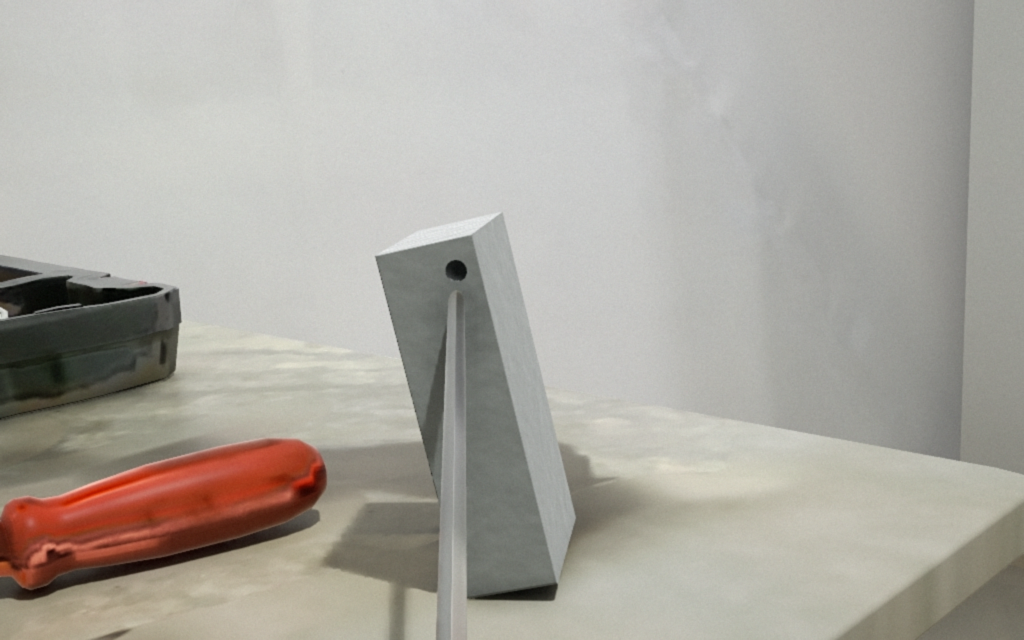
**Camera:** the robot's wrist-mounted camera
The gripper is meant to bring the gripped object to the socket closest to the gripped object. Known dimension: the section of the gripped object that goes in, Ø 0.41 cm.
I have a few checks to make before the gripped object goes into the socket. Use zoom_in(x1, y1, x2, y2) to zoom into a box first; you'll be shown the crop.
zoom_in(400, 260, 500, 360)
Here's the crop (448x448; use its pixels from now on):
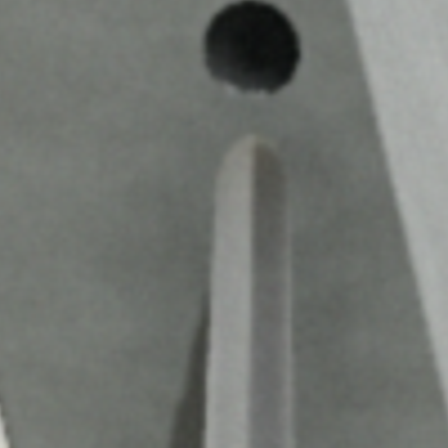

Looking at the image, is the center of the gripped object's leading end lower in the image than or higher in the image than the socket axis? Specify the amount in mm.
5.4 mm lower

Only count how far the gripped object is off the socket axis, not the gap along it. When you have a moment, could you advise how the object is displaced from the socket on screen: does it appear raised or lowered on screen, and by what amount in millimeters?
Lowered, 5.4 mm

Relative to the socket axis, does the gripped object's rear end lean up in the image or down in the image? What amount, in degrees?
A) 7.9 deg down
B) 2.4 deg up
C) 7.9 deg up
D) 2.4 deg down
A

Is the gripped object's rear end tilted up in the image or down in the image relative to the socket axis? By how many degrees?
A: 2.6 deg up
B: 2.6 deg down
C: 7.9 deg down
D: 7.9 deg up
C

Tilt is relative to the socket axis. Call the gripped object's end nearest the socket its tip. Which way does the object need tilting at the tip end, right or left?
Right

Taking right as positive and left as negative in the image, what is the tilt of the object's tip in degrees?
-10.5°
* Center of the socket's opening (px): [251, 48]
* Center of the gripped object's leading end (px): [253, 146]
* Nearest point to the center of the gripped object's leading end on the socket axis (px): [250, 49]
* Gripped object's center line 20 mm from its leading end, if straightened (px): [178, 216]
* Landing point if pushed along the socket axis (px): [254, 145]
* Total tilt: 13.2 deg
